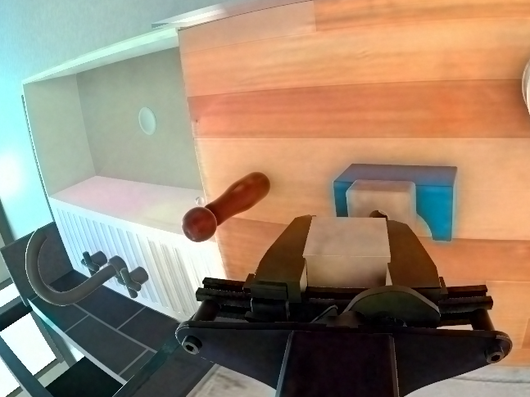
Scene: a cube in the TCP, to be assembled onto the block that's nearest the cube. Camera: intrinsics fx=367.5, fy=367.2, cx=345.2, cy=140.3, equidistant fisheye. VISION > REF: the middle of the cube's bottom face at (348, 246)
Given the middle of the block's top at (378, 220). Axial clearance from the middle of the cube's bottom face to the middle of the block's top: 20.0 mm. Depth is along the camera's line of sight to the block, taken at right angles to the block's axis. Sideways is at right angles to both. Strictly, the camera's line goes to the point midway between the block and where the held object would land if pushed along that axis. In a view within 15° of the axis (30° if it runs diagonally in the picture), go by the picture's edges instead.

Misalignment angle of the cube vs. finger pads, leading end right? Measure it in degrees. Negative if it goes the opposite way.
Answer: 0
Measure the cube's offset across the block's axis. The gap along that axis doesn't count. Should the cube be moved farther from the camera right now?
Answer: No
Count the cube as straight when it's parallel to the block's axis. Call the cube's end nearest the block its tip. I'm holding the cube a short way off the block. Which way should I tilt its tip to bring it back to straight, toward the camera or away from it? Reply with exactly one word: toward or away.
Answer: toward
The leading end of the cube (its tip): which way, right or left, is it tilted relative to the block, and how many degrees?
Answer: Left, 16°
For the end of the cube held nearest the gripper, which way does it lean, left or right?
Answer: right
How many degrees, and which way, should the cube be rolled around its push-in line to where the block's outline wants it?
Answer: 6° counterclockwise.
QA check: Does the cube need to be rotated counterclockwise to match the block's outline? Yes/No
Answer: Yes
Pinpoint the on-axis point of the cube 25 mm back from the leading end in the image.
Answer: (346, 283)
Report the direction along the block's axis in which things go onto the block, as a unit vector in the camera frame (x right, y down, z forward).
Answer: [0.35, -0.27, 0.90]
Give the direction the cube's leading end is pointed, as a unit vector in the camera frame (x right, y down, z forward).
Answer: [0.04, -0.27, 0.96]
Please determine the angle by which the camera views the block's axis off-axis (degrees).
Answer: 32°
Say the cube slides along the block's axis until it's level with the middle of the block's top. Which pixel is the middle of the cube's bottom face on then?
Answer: (363, 225)
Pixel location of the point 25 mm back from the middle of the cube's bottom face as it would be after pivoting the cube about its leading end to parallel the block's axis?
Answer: (325, 281)
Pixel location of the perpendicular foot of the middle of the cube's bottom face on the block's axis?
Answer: (365, 242)
